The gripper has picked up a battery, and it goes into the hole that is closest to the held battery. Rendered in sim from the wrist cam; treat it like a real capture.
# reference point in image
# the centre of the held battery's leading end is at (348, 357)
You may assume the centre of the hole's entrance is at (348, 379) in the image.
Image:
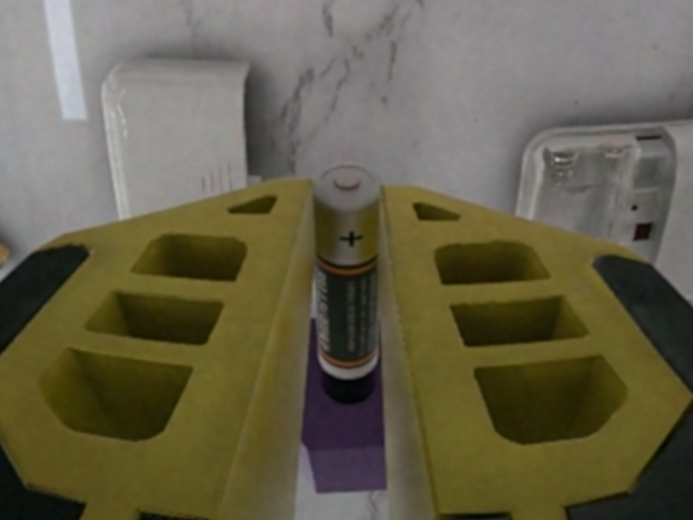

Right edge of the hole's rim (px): (377, 379)
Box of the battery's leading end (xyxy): [319, 334, 377, 380]
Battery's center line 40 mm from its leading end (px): (347, 201)
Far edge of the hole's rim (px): (348, 355)
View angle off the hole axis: 20 deg
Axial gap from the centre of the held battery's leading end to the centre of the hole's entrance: 21.1 mm
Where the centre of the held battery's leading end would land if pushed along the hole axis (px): (348, 394)

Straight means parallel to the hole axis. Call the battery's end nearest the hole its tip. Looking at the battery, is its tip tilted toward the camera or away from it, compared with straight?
toward

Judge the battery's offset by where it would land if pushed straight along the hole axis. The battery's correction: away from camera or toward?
Away from the camera.

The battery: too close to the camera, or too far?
Too close
